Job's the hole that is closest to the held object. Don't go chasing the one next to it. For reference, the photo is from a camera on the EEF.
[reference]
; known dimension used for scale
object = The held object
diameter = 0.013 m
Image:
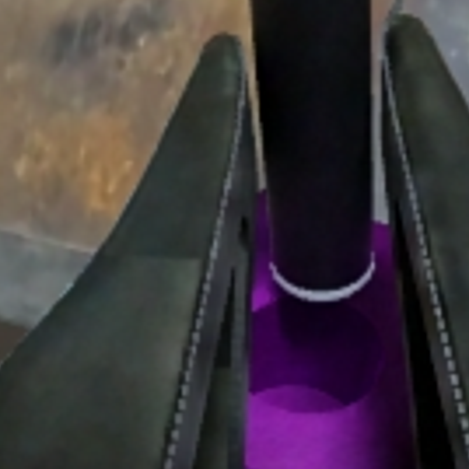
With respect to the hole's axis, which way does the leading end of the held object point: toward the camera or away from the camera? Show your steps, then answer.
Leading end at x=323, y=273
30 mm back along its center line: x=315, y=105
If it were straight, that would be at x=347, y=122
The difference has a component of 14.5 px away from the camera
At about 6.11 px/mm, that's 14.5 / 6.11 = 2.4 mm
Its back end leans asin(2.4 / 30) = 5° that way, so its leading end points toward the camera
Answer: toward

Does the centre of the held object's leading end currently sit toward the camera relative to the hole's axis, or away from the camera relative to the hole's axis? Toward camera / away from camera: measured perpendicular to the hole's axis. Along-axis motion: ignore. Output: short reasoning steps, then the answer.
Leading end at x=323, y=273, hole at x=308, y=352
Gap along the axis ≈ 4.7 mm
Pushed straight in, it lands at x=320, y=291
Its miss has a component of 61.7 px away from the camera
Scale that way ≈ 6.03 px/mm
Offset = 61.7 / 6.03 = 10.2 mm
Answer: away

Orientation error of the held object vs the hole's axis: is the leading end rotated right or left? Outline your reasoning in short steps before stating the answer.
Leading end at x=323, y=273
30 mm back along its center line: x=315, y=105
If it were straight, that would be at x=347, y=122
The difference has a component of 33.7 px left
At about 9.07 px/mm, that's 33.7 / 9.07 = 3.7 mm
Its back end leans asin(3.7 / 30) = 7° that way, so its leading end points right
Answer: right

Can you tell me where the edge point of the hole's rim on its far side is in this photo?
x=318, y=295

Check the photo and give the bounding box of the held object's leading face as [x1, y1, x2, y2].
[276, 241, 370, 306]

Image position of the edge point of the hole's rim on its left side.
x=232, y=341

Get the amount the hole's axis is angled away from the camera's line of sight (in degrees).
30°

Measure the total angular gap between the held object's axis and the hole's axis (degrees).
8°
